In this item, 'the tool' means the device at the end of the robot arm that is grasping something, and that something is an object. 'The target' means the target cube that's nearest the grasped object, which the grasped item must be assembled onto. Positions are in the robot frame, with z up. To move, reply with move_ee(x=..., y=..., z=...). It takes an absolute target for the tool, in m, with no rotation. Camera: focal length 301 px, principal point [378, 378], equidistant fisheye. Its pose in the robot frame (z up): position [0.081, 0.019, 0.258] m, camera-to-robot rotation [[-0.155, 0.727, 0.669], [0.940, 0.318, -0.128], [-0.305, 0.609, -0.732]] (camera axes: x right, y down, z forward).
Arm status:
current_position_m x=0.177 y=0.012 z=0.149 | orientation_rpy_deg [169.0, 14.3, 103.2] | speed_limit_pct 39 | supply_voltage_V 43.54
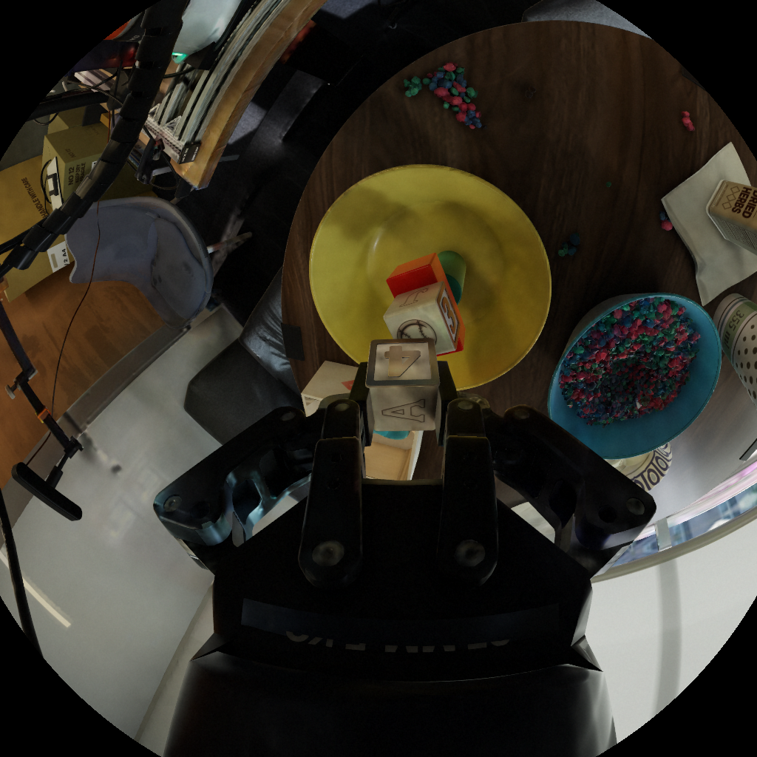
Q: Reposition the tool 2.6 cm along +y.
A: move_ee(x=0.177, y=0.038, z=0.149)
